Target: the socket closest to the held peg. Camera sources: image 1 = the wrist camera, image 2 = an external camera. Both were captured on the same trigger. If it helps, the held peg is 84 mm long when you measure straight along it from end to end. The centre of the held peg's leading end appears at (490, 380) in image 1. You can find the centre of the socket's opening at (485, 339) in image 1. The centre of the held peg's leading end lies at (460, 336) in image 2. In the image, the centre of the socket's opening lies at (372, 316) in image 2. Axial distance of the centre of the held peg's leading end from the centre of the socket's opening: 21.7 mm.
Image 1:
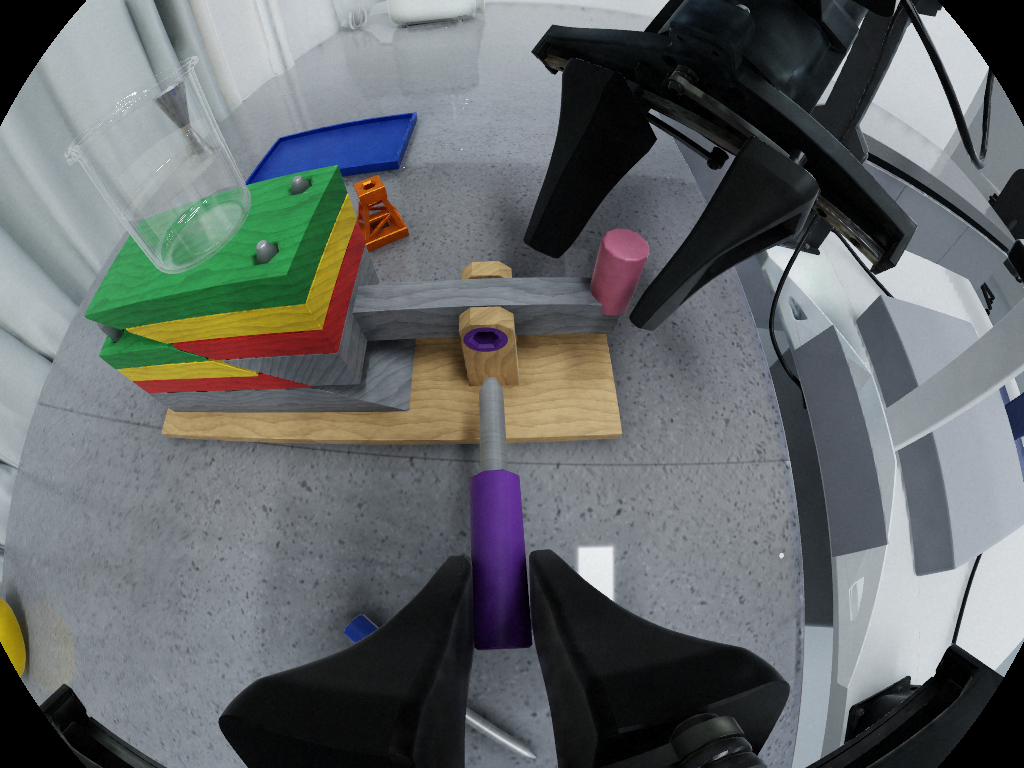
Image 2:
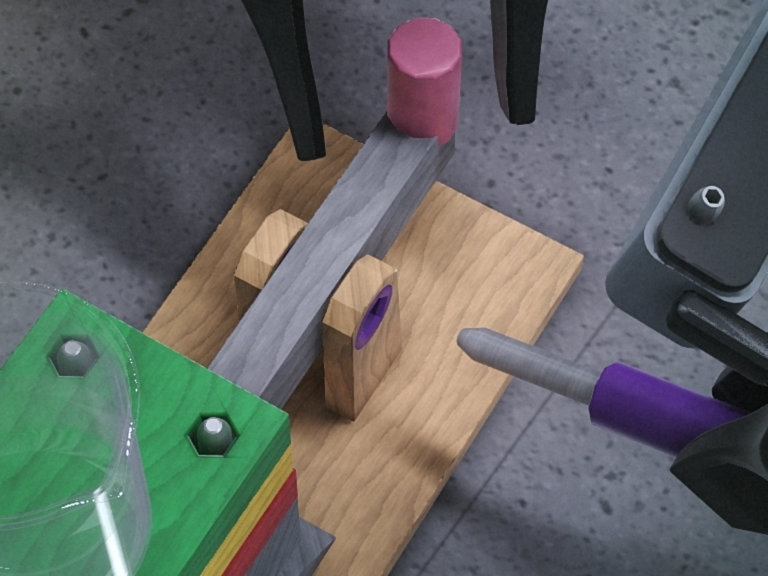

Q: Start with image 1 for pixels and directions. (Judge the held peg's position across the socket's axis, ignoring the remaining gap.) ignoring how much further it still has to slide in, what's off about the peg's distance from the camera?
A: it's too close
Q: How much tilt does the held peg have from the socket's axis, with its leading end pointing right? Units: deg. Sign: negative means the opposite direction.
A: -1
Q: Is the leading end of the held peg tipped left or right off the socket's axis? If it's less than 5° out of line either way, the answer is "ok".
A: ok
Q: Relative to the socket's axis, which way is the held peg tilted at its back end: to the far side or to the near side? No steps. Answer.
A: near side
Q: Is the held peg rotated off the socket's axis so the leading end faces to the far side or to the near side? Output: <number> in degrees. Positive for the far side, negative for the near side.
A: 11
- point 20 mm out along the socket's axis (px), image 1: (485, 386)
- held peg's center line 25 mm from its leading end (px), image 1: (493, 445)
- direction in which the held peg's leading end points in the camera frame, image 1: [-0.06, -0.79, 0.61]
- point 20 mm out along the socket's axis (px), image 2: (447, 356)
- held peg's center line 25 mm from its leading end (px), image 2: (557, 374)
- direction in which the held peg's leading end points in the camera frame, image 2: [-0.86, -0.33, 0.39]
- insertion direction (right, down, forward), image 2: [-0.86, -0.45, 0.24]
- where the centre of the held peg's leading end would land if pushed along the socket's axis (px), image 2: (377, 293)
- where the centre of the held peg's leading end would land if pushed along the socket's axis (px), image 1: (490, 327)
